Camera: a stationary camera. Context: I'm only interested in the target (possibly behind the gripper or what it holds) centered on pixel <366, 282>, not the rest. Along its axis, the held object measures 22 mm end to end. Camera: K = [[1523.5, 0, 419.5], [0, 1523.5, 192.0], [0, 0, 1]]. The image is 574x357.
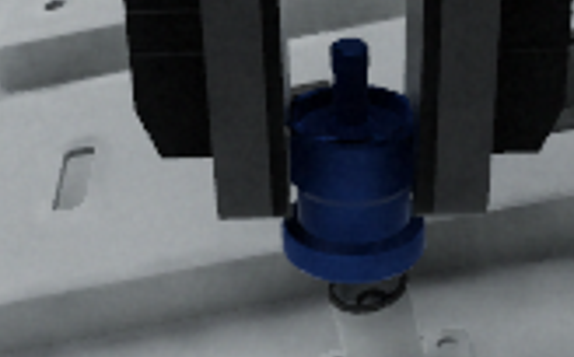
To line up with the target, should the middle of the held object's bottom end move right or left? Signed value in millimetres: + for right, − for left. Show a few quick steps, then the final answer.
Bottom at (354, 246), target at (366, 282)
Gap along the axis ≈ 4.5 mm
Pushed straight on, it lands at (363, 281)
Its miss has a component of 3.1 px left
Scale that way ≈ 9.79 px/mm
Offset = 3.1 / 9.79 = 0.3 mm
So: 0.3
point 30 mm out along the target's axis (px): (301, 29)
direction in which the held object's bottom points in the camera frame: [-0.01, 0.86, 0.51]
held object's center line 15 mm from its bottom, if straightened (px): (322, 123)
